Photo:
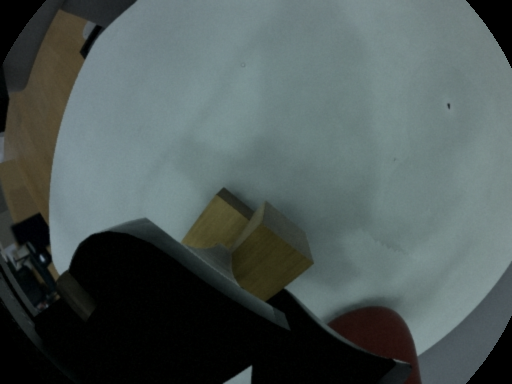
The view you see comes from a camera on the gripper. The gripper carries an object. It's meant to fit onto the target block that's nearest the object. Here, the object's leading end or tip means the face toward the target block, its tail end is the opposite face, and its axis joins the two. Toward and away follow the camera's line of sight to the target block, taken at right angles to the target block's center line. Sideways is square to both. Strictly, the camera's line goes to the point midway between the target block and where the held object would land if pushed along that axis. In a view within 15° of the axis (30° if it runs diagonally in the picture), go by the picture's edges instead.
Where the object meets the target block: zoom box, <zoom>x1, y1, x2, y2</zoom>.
<zoom>110, 60, 420, 370</zoom>
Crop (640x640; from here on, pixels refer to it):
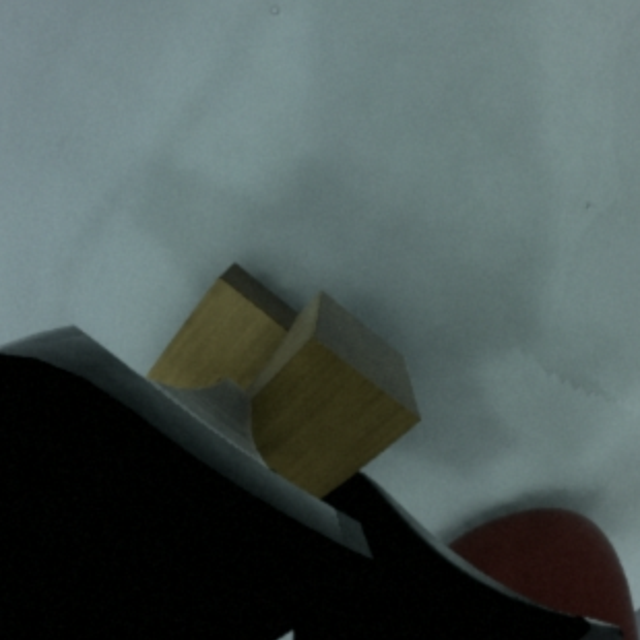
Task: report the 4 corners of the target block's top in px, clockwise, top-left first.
(218, 274), (304, 342), (193, 455), (125, 403)
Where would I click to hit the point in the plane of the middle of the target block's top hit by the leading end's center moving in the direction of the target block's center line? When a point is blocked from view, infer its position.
(293, 395)
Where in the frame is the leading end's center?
(293, 397)
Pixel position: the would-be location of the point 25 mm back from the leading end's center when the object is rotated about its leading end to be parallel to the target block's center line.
(277, 457)
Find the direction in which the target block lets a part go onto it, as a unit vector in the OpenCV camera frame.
[0.12, -0.29, 0.95]
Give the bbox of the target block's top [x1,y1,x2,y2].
[125, 274, 304, 455]
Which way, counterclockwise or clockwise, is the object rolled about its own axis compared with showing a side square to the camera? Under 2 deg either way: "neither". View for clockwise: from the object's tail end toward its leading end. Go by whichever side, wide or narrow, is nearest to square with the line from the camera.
clockwise
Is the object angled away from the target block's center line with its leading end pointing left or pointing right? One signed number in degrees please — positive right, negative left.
-1
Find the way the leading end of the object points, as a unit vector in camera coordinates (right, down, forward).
[0.10, -0.27, 0.96]
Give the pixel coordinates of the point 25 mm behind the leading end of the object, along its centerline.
(279, 456)
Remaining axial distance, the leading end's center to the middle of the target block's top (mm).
0.9 mm
